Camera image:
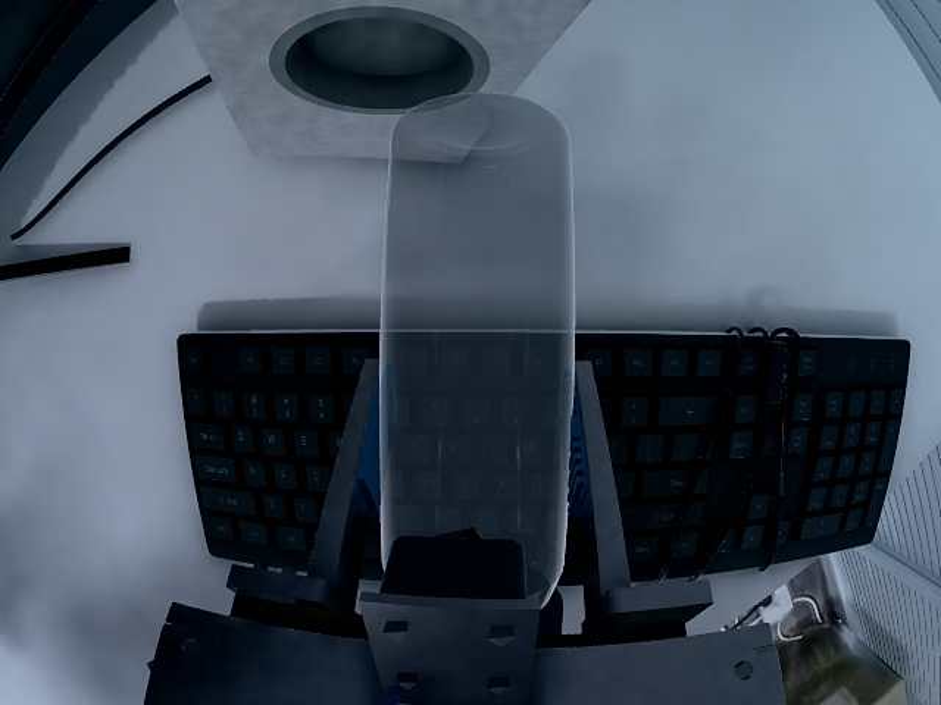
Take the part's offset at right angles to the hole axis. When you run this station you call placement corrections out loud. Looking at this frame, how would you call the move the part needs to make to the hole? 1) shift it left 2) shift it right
1
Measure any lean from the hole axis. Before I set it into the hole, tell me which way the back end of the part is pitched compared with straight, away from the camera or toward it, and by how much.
Toward the camera by 3°
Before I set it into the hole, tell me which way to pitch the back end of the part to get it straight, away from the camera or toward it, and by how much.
Away from the camera by 3°
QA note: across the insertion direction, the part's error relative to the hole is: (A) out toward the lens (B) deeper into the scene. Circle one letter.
B
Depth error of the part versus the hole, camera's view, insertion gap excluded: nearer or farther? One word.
farther
